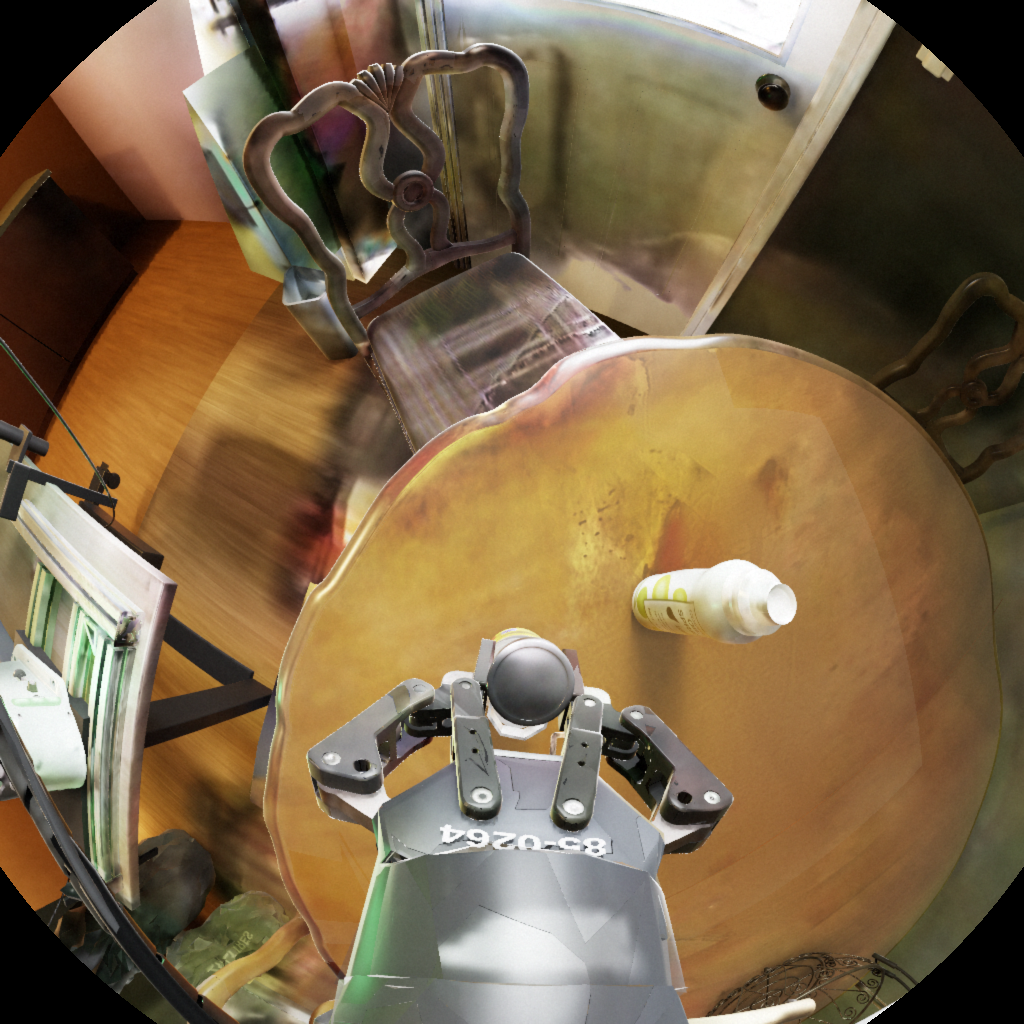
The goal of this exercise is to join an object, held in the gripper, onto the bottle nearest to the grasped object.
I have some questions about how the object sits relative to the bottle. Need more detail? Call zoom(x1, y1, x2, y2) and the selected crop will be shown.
zoom(460, 530, 670, 740)
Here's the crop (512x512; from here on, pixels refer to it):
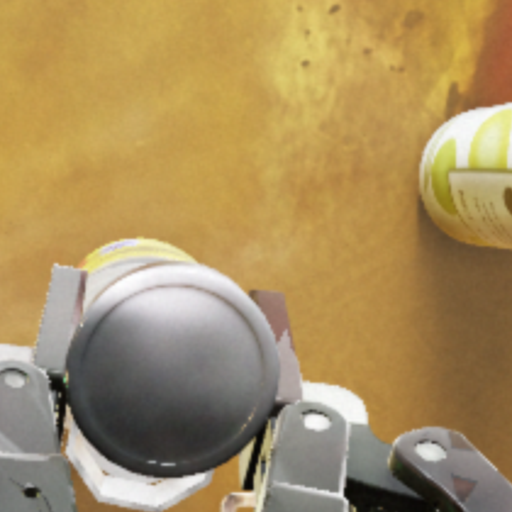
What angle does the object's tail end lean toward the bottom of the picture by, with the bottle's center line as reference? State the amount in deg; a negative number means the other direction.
0.1
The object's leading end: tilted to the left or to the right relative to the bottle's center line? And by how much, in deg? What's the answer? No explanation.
0.5° right
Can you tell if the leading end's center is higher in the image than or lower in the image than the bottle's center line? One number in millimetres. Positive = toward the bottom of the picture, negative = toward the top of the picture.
-18.5
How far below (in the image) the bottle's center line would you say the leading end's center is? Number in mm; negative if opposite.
-18.5
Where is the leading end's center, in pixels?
(169, 356)
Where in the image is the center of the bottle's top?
(144, 441)
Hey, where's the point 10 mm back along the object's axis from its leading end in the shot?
(171, 367)
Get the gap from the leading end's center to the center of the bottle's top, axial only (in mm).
9.8
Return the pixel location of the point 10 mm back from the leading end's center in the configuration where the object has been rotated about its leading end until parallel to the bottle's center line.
(171, 367)
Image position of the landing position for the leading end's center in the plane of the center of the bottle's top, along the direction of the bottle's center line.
(167, 347)
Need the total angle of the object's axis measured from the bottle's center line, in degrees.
0.5
